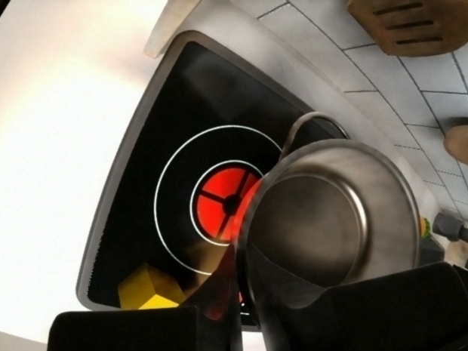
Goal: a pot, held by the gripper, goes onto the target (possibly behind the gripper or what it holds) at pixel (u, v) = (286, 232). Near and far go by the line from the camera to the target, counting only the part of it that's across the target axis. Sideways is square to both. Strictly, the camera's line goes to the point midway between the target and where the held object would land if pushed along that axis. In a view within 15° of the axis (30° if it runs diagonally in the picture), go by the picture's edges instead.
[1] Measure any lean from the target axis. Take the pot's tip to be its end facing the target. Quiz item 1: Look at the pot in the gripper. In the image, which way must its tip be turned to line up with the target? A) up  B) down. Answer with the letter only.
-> A

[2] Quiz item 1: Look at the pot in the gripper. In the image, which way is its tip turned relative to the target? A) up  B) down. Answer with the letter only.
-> B

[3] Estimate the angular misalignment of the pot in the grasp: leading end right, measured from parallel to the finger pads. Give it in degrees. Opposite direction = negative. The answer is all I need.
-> -11

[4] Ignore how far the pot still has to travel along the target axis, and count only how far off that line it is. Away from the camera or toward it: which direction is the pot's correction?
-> Away from the camera.

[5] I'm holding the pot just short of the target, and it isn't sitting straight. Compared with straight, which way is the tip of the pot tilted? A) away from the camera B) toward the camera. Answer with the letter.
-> A

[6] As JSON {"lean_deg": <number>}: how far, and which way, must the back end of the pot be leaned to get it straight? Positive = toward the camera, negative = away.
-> {"lean_deg": -20}
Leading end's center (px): [306, 241]
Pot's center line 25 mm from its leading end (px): [323, 246]
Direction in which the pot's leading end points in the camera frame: [-0.26, -0.05, 0.96]
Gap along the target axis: 32 mm
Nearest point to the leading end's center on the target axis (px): [311, 246]
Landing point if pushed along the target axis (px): [280, 227]
